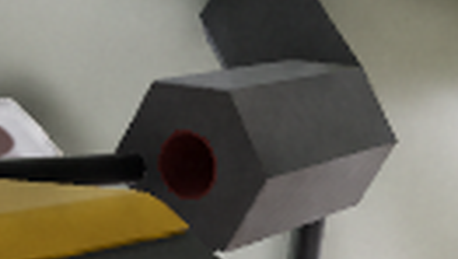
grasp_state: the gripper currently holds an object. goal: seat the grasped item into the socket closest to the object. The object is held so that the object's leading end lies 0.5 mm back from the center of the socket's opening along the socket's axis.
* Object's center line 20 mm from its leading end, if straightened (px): [50, 188]

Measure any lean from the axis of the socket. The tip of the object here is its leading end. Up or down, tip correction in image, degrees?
Up 5°
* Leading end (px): [138, 167]
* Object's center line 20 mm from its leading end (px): [46, 174]
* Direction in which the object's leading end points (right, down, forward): [0.62, 0.10, 0.78]
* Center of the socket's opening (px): [187, 165]
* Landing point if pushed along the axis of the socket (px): [140, 167]

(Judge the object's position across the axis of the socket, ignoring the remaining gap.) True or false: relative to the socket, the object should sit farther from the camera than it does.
False
